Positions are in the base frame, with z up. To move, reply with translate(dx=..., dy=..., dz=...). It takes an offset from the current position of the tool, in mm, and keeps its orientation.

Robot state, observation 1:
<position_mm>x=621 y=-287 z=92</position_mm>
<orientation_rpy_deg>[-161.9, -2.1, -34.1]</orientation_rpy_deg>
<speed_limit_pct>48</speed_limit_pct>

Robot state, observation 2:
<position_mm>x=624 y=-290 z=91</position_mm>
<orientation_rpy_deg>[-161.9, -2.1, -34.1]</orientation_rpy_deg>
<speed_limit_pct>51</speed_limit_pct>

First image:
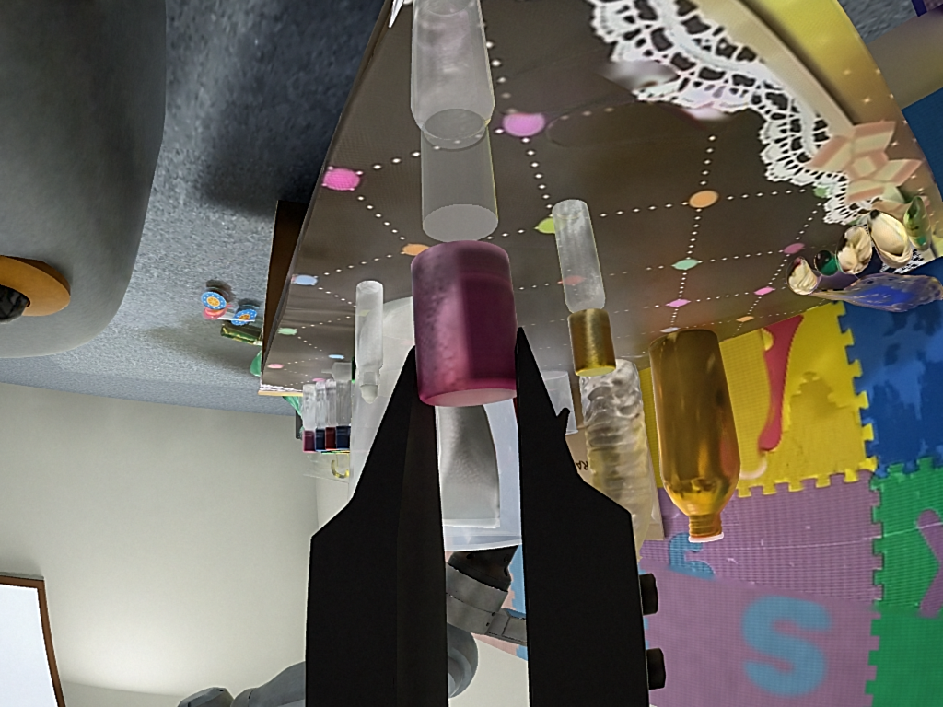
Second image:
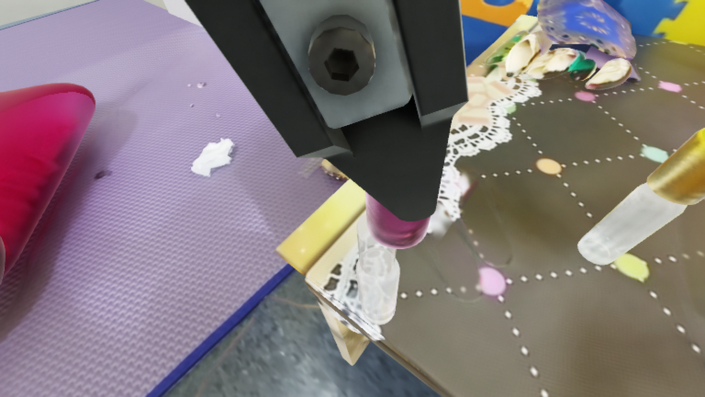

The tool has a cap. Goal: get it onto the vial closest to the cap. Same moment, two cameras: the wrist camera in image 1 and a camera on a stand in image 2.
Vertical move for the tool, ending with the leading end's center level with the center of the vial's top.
translate(dx=0, dy=0, dz=-4)
